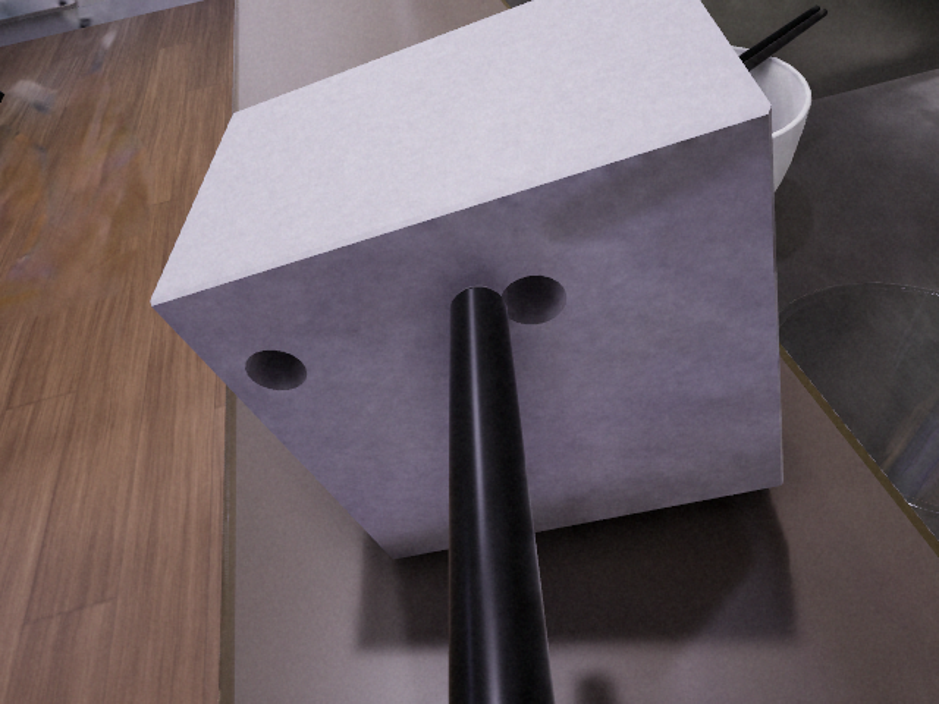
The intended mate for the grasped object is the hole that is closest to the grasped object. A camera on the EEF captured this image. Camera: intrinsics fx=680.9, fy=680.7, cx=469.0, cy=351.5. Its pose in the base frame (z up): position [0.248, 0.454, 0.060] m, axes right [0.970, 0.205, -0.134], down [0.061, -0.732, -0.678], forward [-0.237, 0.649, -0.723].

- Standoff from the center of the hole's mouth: 4.4 mm

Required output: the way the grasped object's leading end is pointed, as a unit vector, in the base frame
[-0.24, 0.97, -0.07]
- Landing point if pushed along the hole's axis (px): (476, 267)

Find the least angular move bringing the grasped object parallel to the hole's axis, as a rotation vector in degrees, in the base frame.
[4, 1, -1]

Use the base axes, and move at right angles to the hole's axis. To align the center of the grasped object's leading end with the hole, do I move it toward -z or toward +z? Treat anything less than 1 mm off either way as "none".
-z
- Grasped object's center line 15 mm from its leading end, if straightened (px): (484, 459)

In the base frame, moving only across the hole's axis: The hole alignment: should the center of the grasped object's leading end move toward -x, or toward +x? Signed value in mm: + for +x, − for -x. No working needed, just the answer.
4.4

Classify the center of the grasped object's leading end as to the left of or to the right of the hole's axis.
Left

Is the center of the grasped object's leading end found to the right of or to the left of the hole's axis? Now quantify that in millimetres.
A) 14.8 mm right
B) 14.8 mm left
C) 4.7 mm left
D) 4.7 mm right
C

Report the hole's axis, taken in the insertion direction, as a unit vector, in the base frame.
[-0.23, 0.97, 0.00]
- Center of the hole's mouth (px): (533, 300)

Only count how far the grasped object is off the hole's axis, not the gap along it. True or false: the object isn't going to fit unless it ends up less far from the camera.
False

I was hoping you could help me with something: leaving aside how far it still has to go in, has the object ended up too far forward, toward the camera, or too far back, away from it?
forward
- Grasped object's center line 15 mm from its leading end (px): (486, 449)
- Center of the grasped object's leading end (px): (477, 302)

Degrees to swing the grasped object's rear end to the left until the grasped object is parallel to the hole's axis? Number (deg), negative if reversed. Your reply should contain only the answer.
1

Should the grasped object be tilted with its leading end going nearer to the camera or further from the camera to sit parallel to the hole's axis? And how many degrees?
Nearer, 4°

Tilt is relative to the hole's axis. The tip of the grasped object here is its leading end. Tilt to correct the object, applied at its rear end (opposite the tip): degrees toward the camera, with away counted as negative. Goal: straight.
-4°
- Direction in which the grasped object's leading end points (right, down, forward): [-0.03, -0.68, 0.74]
